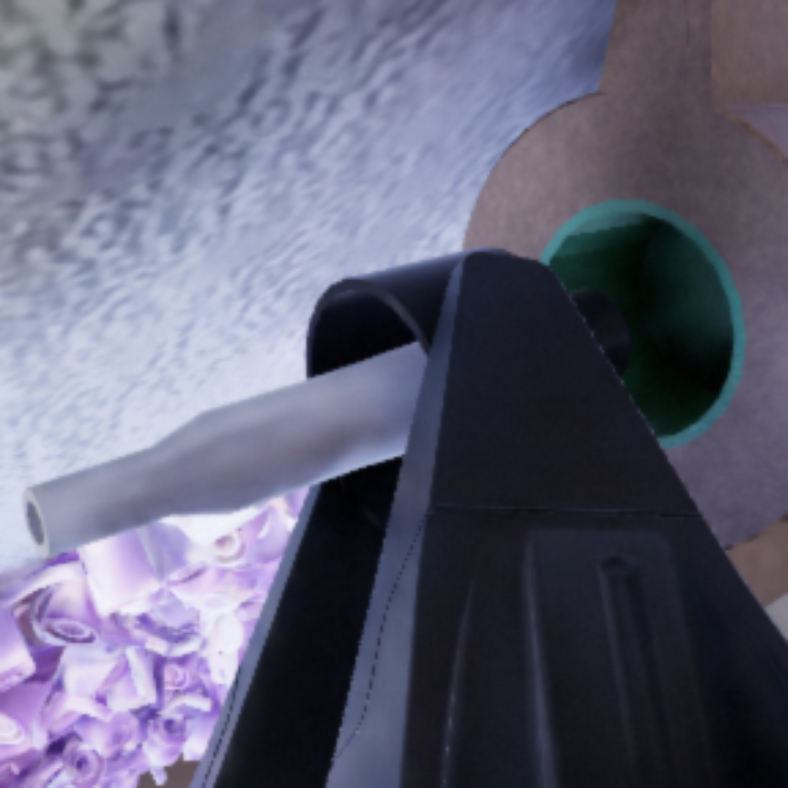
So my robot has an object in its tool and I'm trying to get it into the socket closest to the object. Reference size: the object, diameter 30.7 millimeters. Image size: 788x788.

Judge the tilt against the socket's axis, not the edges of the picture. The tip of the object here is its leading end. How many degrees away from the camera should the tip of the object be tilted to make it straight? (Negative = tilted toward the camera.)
11°

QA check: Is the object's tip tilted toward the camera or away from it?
The tip is tilted 11° toward the camera.
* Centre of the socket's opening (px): [630, 325]
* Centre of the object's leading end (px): [594, 336]
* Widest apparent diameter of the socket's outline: 231 px
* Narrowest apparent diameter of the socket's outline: 188 px
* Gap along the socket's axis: 9 mm
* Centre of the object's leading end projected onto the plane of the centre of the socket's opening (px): [630, 325]
